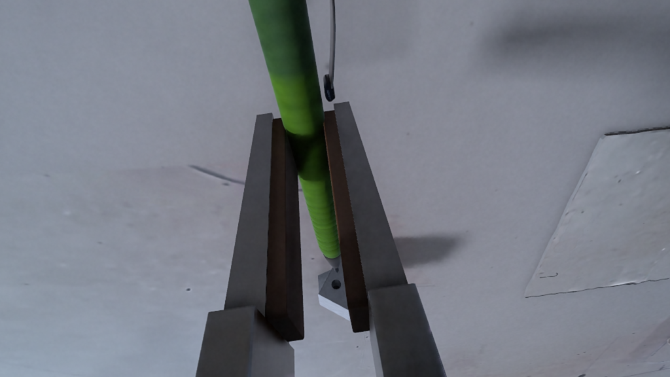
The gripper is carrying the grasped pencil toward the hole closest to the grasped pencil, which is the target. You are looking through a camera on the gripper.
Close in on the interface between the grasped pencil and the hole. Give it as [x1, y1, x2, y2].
[280, 220, 380, 320]
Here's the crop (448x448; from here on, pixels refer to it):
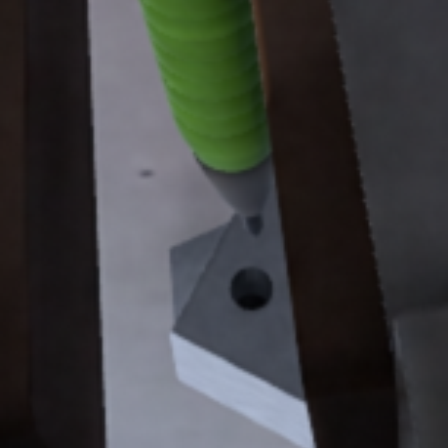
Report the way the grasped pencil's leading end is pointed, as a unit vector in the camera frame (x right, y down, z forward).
[0.09, 0.62, 0.78]
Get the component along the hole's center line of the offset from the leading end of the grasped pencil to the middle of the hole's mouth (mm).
25.4
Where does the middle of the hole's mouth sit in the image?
(251, 288)
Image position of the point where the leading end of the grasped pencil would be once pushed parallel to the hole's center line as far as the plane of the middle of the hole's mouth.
(257, 309)
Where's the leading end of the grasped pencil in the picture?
(256, 235)
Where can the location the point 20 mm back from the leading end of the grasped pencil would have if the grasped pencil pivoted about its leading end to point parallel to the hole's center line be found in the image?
(256, 160)
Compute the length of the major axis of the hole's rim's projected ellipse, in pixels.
43
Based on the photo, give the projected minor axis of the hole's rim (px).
43
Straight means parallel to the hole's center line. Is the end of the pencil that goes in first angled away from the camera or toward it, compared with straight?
toward
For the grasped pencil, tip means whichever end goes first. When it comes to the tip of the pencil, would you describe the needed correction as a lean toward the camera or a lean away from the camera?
Away
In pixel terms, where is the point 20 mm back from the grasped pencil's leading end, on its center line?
(237, 144)
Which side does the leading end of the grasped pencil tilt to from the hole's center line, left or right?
Right
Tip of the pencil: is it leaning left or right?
Right.
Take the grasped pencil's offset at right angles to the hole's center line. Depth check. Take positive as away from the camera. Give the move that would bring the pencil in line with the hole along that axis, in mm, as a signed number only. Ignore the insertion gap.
+2.4
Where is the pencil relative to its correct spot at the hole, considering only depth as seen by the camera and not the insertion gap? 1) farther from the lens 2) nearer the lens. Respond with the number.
2
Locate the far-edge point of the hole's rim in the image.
(251, 267)
